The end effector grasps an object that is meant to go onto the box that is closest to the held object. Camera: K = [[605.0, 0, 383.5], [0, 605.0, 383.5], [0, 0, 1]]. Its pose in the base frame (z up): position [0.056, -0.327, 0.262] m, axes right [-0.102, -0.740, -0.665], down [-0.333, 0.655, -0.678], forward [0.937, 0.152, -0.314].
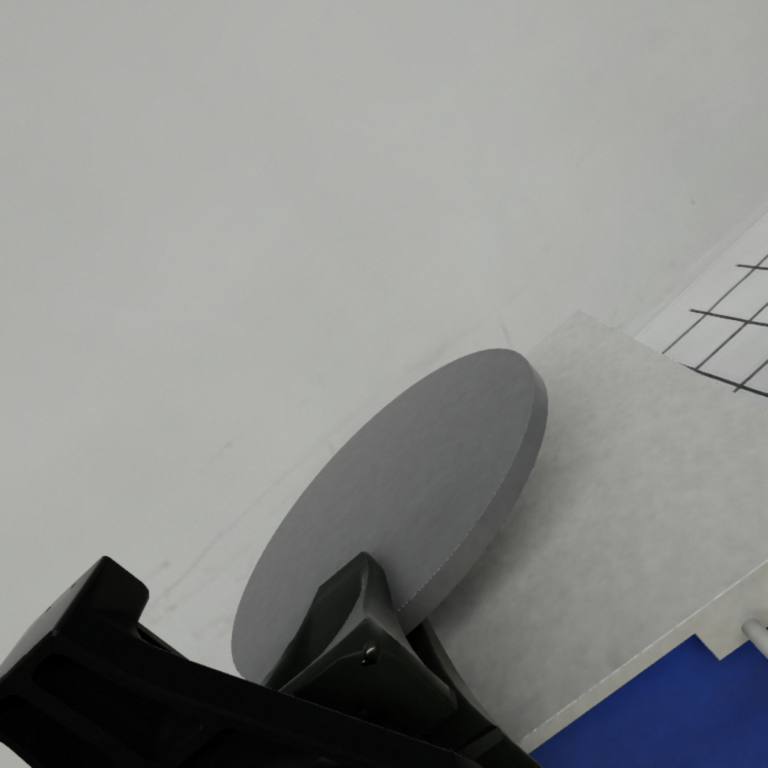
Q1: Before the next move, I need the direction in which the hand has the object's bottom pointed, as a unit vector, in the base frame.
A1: [-0.07, -0.03, -1.00]
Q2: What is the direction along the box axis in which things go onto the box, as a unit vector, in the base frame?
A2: [0.00, 0.00, -1.00]
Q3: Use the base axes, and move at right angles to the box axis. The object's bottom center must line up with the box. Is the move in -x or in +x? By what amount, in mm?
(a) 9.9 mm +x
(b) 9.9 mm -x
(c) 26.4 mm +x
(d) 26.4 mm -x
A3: a
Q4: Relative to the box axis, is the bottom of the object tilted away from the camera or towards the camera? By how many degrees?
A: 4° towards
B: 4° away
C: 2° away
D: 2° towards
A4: A
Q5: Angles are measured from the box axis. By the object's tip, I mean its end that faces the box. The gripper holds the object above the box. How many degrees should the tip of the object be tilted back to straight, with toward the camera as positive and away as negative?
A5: -4°
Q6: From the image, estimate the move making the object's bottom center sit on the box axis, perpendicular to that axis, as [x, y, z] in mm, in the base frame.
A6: [9.9, -29.6, 0.0]
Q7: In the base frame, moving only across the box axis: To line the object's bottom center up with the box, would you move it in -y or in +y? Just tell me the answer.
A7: -y
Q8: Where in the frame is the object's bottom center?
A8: (384, 504)
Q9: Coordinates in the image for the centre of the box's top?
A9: (499, 503)
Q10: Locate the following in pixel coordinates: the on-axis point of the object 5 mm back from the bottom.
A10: (375, 495)
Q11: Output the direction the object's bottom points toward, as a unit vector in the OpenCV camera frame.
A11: [0.69, 0.68, 0.24]
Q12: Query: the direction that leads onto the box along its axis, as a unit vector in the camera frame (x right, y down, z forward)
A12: [0.66, 0.68, 0.31]
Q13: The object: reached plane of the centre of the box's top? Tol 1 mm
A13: no
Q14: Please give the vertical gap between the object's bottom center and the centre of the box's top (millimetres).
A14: 38.3 mm
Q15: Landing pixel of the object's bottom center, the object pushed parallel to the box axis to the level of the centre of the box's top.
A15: (448, 563)
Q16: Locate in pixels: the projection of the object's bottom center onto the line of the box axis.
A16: (439, 442)
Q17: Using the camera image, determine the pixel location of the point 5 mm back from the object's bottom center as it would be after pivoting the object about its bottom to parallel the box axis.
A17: (376, 495)
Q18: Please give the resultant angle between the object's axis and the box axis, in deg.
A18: 4°
